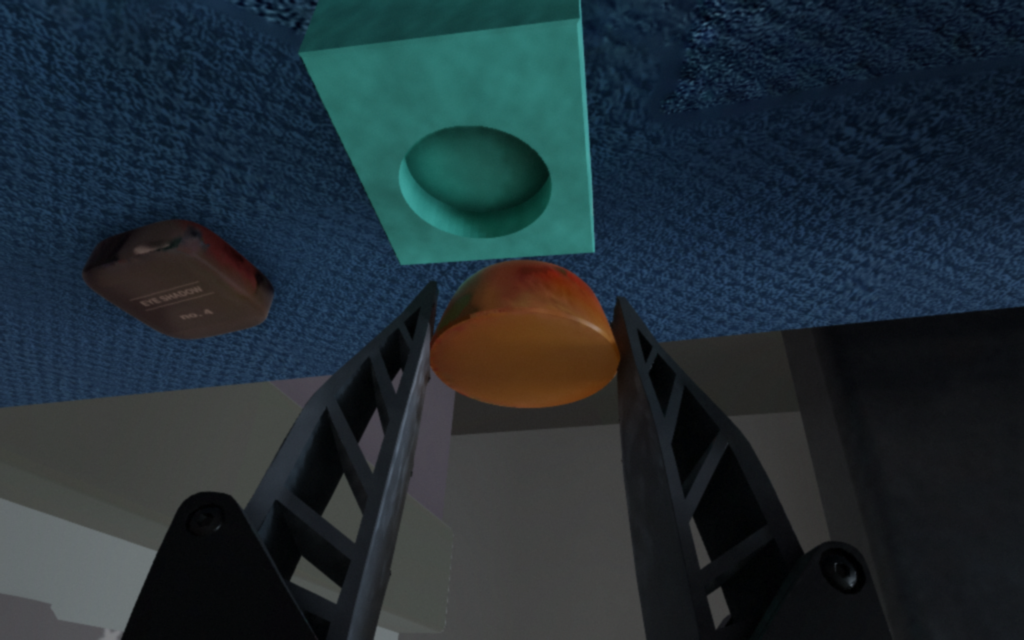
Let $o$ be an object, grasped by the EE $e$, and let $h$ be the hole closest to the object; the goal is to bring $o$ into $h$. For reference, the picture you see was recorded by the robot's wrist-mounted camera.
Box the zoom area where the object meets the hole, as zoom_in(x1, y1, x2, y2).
zoom_in(220, 10, 710, 500)
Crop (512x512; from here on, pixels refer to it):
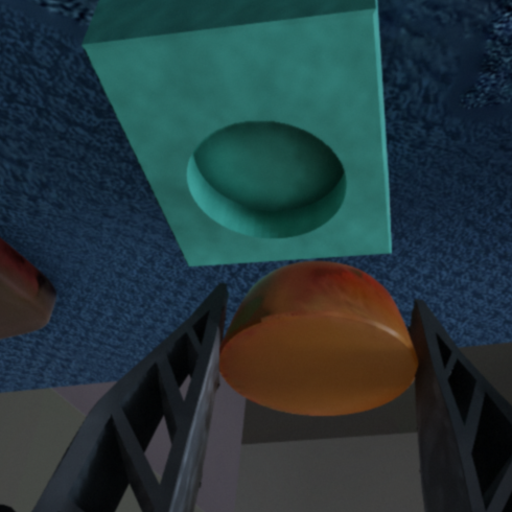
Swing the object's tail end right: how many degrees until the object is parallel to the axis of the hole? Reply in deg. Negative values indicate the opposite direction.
0.0
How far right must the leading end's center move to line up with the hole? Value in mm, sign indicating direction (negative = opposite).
-13.8
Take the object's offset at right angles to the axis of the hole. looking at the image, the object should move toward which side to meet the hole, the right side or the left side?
the left side
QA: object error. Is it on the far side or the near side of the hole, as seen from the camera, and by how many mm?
Far side, 0.9 mm
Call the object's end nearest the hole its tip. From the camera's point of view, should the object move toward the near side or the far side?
Toward the near side.
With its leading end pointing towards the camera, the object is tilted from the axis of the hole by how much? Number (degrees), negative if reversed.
-1.0
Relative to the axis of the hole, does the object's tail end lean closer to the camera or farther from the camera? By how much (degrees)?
1.0° closer
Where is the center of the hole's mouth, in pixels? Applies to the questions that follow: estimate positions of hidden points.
(266, 185)
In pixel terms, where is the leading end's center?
(319, 304)
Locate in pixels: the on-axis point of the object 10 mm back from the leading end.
(317, 344)
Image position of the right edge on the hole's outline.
(346, 191)
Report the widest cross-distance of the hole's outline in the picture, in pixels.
160
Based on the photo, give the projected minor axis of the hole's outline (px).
116
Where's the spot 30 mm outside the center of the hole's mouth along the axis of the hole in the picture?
(256, 285)
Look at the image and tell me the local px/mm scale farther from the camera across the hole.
3.0
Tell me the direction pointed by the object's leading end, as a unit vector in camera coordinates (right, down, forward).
[0.04, -0.82, 0.57]
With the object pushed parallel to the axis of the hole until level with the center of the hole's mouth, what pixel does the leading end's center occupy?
(323, 192)
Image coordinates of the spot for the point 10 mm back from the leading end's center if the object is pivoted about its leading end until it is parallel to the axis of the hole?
(317, 344)
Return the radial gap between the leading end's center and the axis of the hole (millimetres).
13.8
